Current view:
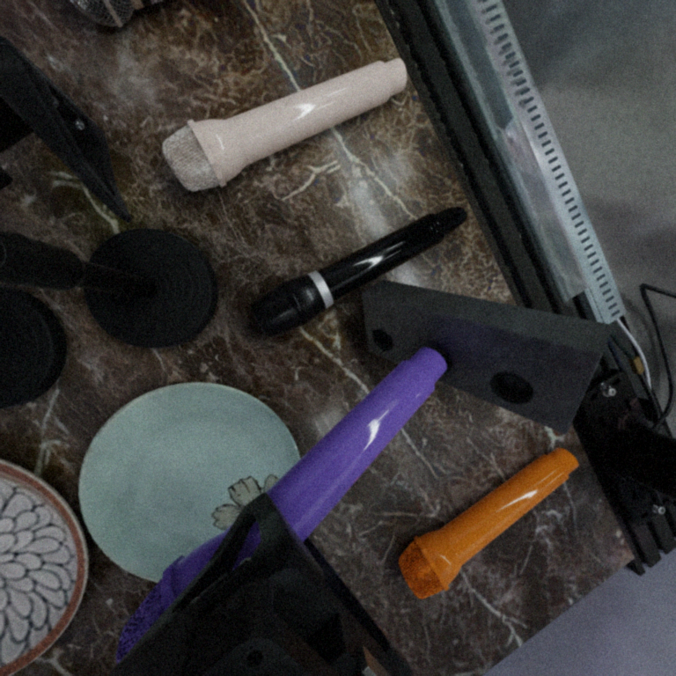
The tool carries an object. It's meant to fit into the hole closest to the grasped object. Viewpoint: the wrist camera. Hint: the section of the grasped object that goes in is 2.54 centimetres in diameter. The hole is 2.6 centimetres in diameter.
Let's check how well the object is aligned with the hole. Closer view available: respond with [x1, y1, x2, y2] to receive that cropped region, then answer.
[360, 310, 490, 440]
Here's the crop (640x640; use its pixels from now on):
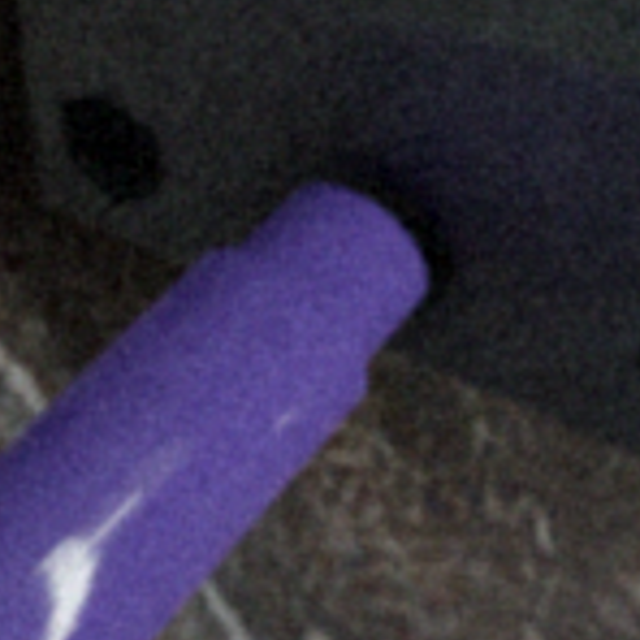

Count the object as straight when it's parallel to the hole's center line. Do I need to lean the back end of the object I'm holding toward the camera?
Yes.

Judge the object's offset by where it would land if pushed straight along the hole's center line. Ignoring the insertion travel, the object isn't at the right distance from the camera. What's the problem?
It's too close to the camera.

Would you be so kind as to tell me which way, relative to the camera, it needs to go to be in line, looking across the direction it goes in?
Away from the camera
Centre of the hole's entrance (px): [375, 247]
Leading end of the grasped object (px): [358, 243]
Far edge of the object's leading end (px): [330, 272]
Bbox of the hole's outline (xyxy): [303, 178, 452, 315]
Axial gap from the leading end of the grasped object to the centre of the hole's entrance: 5.9 mm
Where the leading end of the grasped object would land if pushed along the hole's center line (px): [377, 224]
